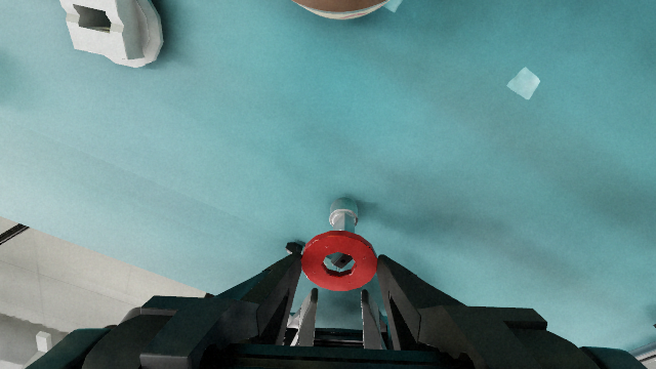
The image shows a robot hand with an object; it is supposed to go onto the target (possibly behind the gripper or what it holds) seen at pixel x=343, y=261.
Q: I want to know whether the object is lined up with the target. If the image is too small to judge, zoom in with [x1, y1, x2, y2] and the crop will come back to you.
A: [280, 180, 400, 300]
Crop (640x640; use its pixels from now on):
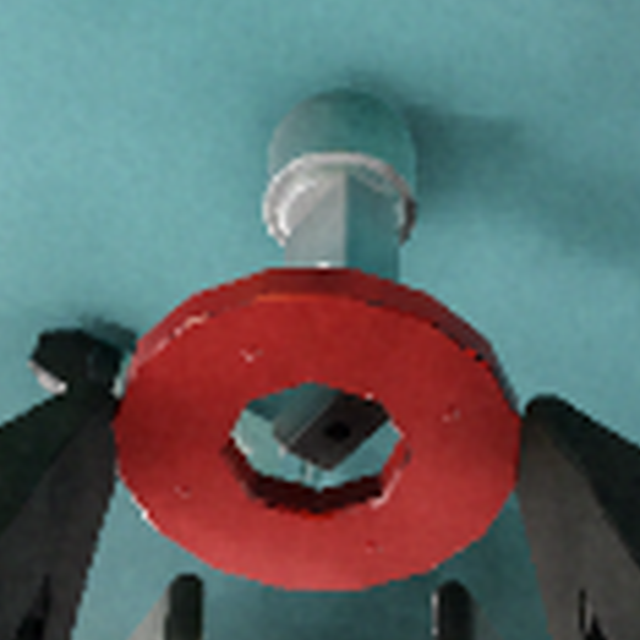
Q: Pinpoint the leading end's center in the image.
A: (316, 420)
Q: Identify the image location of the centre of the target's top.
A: (337, 432)
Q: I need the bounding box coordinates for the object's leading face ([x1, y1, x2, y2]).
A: [120, 265, 516, 556]
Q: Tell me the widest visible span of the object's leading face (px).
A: 396 px
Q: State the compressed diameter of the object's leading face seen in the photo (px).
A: 290 px
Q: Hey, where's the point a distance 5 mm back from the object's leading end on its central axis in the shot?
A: (315, 455)
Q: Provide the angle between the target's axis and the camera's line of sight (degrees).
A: 48°
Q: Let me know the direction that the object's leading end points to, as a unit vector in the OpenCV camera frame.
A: [0.06, -0.48, 0.88]
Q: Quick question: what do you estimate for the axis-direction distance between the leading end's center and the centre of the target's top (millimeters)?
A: 4.9 mm
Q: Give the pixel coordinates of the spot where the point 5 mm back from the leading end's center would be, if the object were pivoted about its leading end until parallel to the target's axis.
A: (314, 457)
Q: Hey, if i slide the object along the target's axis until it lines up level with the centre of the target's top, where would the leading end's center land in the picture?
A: (317, 386)
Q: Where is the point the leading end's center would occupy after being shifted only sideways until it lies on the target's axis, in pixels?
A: (337, 466)
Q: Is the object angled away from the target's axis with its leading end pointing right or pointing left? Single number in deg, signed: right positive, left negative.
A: 0
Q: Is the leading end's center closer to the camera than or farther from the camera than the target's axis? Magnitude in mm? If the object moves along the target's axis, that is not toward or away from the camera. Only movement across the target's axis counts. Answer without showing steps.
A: Closer, 7.2 mm
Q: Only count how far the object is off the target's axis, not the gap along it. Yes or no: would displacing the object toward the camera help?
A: No
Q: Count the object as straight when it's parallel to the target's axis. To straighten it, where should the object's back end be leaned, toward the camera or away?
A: It should be leaned away from the camera.
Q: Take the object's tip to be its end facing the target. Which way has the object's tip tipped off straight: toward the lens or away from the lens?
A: Away from the lens, by 3°.
